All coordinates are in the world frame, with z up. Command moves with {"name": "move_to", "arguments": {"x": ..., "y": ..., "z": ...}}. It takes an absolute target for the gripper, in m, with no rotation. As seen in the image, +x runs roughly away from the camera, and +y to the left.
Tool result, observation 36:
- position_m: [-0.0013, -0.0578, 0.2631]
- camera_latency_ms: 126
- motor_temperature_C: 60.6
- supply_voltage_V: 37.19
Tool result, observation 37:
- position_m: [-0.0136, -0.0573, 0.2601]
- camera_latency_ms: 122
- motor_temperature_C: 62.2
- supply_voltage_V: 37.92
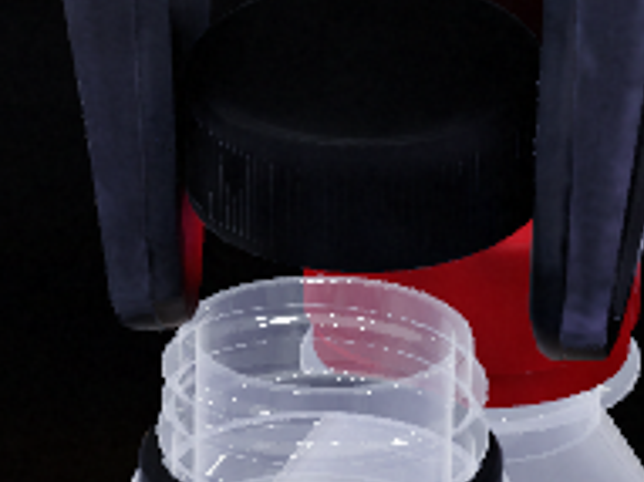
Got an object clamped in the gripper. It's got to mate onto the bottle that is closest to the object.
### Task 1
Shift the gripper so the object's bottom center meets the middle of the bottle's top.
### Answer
{"name": "move_to", "arguments": {"x": -0.0101, "y": -0.0544, "z": 0.2449}}
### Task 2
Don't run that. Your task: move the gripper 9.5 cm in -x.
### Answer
{"name": "move_to", "arguments": {"x": -0.1086, "y": -0.0573, "z": 0.2601}}
